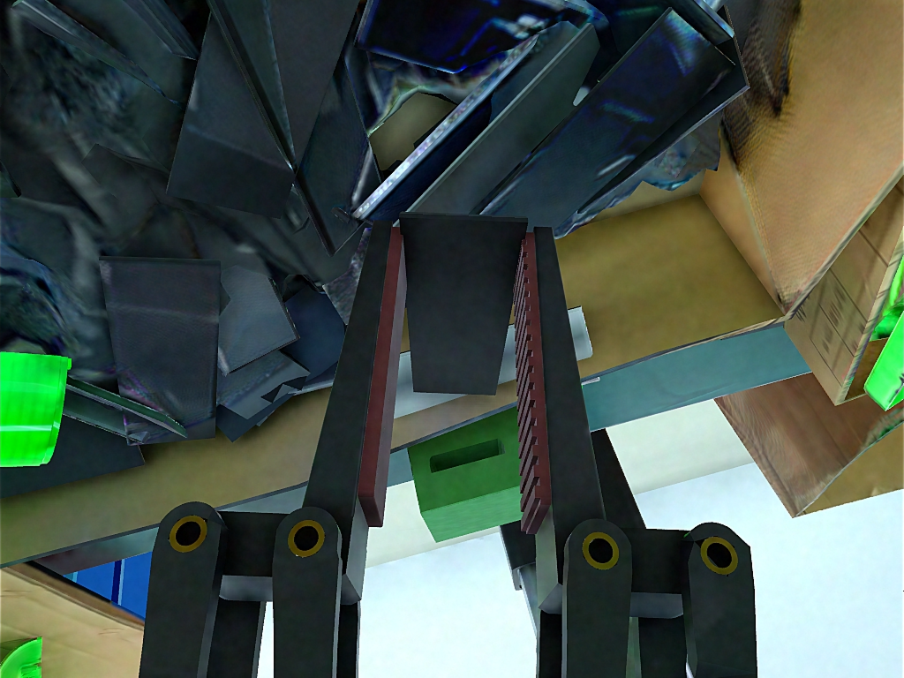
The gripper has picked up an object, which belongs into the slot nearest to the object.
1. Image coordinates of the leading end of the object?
(454, 390)
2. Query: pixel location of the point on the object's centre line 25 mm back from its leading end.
(456, 357)
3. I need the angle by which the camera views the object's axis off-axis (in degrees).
27
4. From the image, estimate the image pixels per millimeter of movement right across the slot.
2.1
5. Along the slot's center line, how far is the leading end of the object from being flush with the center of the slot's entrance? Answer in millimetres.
62.2 mm
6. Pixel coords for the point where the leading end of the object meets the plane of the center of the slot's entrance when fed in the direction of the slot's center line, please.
(468, 451)
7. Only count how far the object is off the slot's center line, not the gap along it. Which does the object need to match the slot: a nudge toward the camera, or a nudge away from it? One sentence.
It needs a nudge toward the camera.
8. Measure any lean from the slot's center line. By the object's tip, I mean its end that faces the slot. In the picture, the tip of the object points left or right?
left
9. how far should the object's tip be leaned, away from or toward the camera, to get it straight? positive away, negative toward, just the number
-2°
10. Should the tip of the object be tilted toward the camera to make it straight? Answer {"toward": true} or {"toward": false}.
{"toward": true}
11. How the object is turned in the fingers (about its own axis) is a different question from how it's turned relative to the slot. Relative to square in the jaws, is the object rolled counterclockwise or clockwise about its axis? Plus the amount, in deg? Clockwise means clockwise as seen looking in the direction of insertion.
0°
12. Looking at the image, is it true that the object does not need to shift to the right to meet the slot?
Yes
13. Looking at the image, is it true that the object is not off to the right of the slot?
No
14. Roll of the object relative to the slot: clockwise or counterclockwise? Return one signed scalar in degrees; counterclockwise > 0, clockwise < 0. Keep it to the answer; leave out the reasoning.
-15
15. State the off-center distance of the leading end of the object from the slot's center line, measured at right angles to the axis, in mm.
1.9
